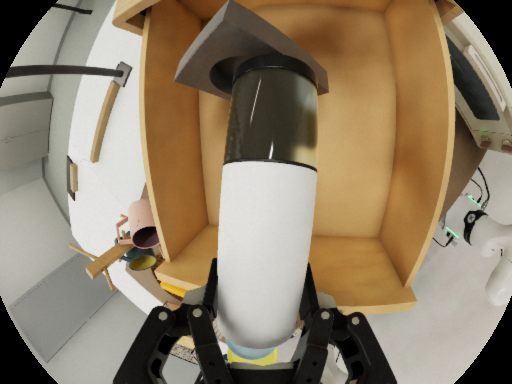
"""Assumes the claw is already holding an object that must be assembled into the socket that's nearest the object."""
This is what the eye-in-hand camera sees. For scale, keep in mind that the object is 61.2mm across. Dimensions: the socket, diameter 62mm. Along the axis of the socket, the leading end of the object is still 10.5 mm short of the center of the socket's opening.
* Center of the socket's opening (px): (246, 79)
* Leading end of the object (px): (275, 80)
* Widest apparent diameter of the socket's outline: 74 px
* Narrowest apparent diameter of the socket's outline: 41 px
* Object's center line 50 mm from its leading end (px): (271, 143)
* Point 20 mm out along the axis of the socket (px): (243, 99)
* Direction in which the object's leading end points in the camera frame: [0.08, -1.00, 0.03]
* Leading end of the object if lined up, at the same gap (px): (244, 89)
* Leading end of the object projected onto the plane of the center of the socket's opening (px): (276, 70)

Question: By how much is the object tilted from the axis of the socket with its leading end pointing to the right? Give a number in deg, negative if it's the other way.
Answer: -0.3

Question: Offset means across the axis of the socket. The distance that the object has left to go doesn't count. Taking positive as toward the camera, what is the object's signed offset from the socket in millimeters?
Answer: +17.5 mm

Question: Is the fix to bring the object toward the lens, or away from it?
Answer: Away from the lens, 17.5 mm.

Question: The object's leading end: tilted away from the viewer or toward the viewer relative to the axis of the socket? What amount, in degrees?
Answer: Toward, 0.3 deg

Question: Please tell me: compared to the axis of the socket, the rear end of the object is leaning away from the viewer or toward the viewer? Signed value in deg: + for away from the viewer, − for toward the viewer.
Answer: 0.3
